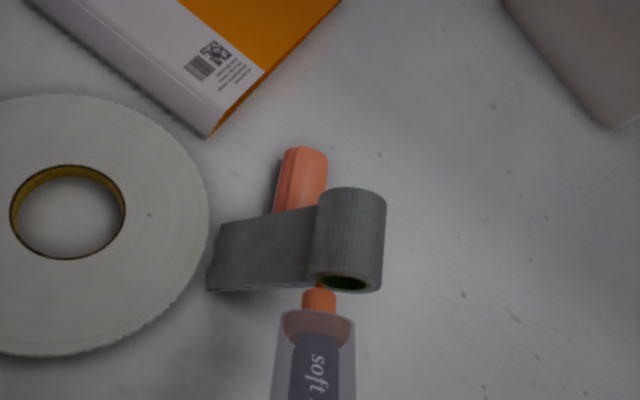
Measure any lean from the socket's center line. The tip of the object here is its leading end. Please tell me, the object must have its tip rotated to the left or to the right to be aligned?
To the right.
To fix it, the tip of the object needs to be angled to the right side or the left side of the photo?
It needs to be angled to the right side.
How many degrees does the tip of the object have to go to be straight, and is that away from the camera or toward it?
23°, toward the camera
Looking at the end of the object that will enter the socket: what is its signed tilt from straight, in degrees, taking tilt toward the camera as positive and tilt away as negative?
-23°
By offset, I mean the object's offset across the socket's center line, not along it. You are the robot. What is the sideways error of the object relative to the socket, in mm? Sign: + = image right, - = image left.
-8 mm
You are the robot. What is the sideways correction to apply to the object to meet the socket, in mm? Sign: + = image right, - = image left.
+8 mm
